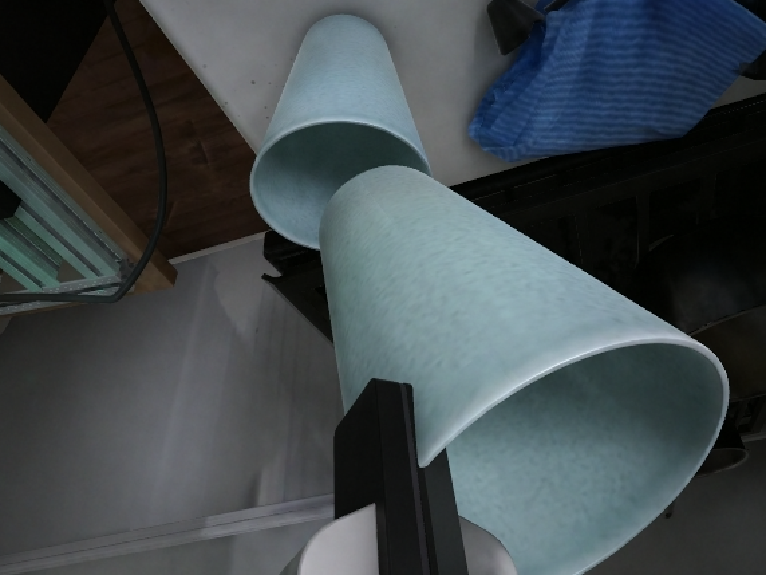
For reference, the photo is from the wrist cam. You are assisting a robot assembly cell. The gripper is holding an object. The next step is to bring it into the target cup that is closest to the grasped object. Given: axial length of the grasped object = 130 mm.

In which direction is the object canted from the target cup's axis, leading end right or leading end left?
Left
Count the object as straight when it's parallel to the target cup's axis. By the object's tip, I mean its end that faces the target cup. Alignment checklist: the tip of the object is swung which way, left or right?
left
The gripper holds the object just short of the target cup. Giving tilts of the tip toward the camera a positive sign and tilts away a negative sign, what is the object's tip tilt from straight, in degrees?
-19°
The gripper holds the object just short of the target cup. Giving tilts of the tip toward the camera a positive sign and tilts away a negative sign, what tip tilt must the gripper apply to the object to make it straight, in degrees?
+19°
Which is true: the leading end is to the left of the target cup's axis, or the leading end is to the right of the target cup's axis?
Right
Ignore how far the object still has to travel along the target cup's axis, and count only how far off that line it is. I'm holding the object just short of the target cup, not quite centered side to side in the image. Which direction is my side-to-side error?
Rightward.
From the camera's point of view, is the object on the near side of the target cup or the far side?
The near side.
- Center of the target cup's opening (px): (344, 195)
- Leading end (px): (384, 227)
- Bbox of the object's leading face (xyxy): [318, 164, 445, 282]
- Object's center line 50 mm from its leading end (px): (429, 294)
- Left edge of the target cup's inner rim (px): (254, 196)
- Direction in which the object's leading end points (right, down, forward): [-0.36, -0.50, 0.79]
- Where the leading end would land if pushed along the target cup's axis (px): (381, 165)
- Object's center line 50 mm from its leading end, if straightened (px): (390, 330)
